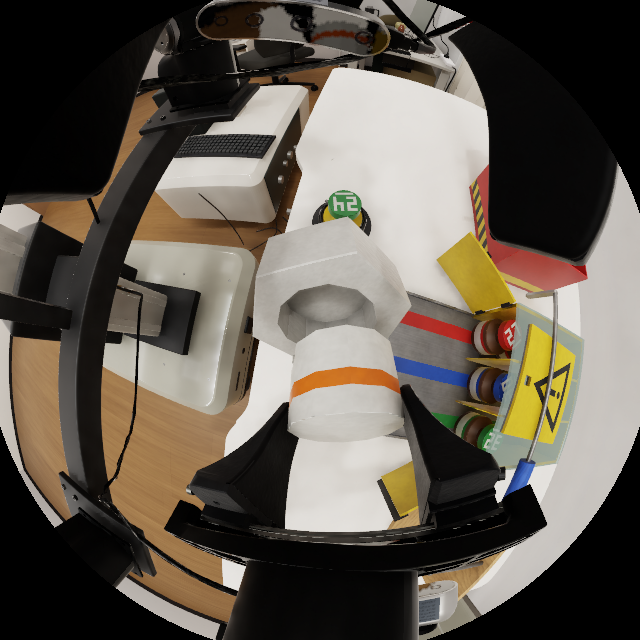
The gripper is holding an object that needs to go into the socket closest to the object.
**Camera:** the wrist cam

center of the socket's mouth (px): [327, 322]
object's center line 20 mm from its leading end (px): [344, 385]

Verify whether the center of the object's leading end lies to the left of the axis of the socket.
no

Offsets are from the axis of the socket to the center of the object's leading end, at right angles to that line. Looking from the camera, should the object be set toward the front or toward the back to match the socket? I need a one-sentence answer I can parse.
It should be set toward the front.
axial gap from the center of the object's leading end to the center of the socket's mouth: 19.1 mm
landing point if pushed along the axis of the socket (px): [340, 333]
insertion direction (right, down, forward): [-0.01, -0.75, 0.66]

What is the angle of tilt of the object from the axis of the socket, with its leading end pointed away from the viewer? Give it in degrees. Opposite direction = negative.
1

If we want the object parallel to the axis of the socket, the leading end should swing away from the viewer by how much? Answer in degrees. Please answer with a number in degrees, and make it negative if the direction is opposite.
-1
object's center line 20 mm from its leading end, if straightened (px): [344, 385]

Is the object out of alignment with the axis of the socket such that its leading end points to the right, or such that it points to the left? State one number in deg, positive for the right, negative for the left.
0
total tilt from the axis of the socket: 1°
